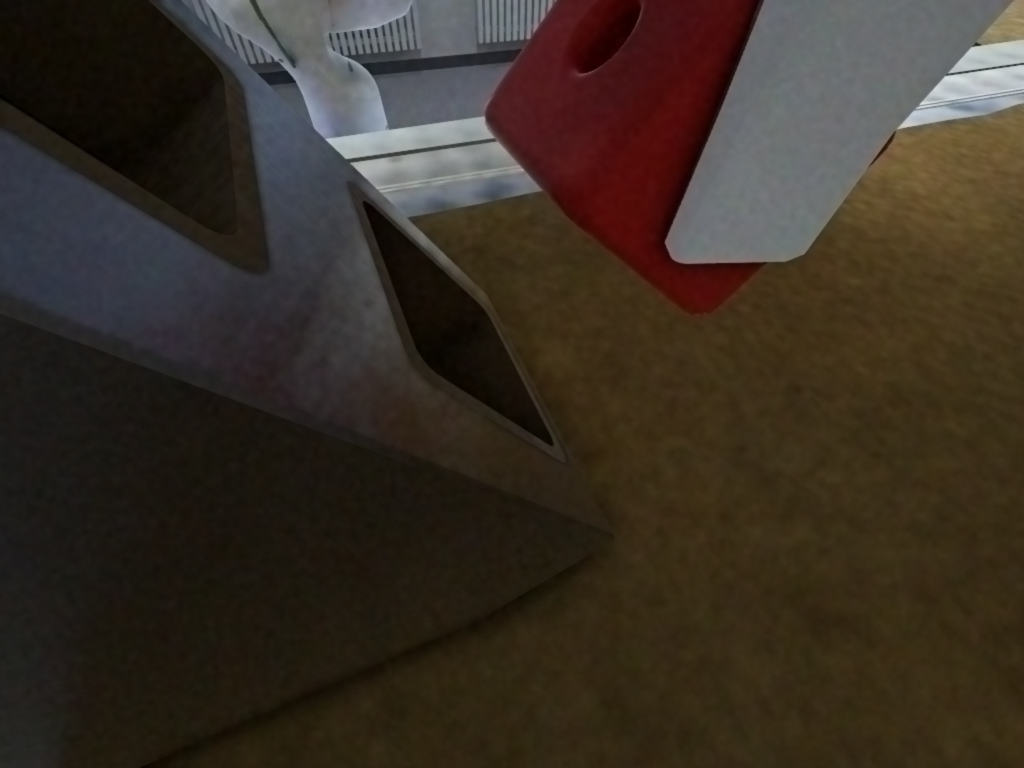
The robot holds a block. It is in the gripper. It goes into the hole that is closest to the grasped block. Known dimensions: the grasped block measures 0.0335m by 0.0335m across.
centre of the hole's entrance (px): (463, 328)
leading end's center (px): (587, 223)
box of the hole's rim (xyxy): [358, 193, 558, 450]
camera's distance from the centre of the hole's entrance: 8.7 cm
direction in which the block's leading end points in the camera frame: [-0.63, 0.68, 0.37]
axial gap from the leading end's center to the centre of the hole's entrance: 26 mm
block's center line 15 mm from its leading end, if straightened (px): (675, 155)
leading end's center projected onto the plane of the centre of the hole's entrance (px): (451, 328)
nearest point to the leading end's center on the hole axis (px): (589, 232)

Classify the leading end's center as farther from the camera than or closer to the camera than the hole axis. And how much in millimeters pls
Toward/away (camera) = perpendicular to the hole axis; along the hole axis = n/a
7 mm closer

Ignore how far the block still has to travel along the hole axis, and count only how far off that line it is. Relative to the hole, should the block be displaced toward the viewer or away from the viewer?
Away from the viewer

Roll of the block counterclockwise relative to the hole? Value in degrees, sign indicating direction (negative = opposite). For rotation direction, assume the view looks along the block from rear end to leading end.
-5

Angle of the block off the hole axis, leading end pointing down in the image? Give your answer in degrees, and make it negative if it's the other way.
12

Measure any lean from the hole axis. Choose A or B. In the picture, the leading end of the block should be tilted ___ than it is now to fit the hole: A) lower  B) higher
B

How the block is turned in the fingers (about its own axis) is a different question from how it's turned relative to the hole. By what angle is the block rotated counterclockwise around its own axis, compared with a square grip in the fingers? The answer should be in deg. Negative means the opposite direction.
3

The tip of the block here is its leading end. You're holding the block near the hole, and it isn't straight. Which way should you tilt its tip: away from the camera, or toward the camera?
toward

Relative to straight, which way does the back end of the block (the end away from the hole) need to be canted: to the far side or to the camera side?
Far side
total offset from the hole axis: 7 mm
